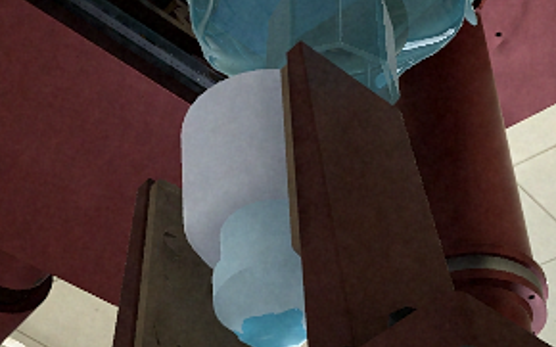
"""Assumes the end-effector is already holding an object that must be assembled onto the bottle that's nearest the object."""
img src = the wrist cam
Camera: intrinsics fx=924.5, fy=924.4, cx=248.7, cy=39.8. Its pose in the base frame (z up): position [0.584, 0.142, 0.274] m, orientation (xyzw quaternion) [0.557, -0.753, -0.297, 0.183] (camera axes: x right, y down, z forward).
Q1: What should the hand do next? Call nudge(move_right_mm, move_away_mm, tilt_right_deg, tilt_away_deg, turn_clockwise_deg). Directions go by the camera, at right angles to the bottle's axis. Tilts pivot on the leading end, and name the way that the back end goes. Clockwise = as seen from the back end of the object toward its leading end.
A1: nudge(11.9, 0.5, -7, 2, 0)
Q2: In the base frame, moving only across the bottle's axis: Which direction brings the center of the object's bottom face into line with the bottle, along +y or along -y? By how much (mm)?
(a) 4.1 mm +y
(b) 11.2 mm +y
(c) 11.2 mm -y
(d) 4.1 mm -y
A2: c
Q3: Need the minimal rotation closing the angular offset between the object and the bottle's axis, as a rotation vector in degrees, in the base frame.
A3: [-7, 1, 0]
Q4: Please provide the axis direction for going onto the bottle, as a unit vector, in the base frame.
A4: [0.00, 0.00, -1.00]
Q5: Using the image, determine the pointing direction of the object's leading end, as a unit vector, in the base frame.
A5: [0.01, 0.13, -0.99]
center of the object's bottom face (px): (267, 133)
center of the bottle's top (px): (332, 92)
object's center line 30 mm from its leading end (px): (282, 270)
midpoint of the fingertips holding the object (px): (265, 155)
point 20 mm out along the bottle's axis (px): (333, 172)
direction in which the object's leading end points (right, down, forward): [-0.07, -0.63, 0.78]
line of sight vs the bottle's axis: 43.9 degrees
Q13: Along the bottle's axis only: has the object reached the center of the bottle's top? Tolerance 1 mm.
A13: no
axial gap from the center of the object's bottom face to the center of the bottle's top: 11.8 mm
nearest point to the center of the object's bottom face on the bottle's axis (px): (333, 137)
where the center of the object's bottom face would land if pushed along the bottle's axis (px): (269, 88)
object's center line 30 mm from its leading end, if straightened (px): (259, 273)
